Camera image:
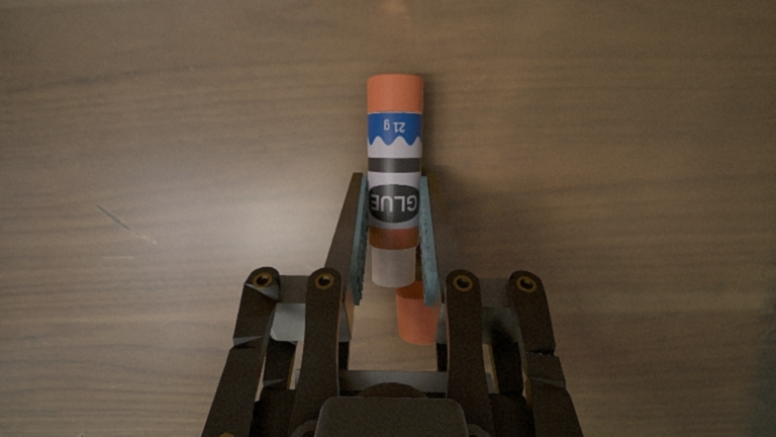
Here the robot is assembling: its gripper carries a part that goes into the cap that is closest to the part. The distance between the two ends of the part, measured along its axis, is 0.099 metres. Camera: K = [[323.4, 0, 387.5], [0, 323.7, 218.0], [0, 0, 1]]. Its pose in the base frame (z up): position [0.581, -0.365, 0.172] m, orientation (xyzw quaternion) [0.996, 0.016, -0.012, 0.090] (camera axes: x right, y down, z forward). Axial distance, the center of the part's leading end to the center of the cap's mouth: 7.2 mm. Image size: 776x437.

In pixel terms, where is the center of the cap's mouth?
(420, 289)

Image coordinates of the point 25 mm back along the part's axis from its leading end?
(393, 233)

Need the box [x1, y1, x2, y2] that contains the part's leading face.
[372, 270, 415, 287]

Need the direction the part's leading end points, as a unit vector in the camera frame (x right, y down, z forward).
[-0.01, 0.97, 0.22]

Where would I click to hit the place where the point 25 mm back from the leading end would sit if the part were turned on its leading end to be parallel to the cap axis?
(390, 232)

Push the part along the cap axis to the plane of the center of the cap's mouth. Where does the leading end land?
(394, 291)

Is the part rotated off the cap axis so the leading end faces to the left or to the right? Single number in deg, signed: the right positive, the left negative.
-4

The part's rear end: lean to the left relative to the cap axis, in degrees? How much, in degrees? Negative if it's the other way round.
-4

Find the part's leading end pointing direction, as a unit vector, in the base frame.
[0.02, -1.00, -0.04]

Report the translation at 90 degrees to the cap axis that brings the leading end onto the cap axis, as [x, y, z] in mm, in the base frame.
[13.7, 1.3, -0.3]

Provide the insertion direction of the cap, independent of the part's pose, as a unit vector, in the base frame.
[0.09, -1.00, 0.00]

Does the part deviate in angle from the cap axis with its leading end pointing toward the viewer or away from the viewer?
away

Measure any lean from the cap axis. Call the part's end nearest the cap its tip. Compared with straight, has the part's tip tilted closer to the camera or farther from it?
Farther from the camera.
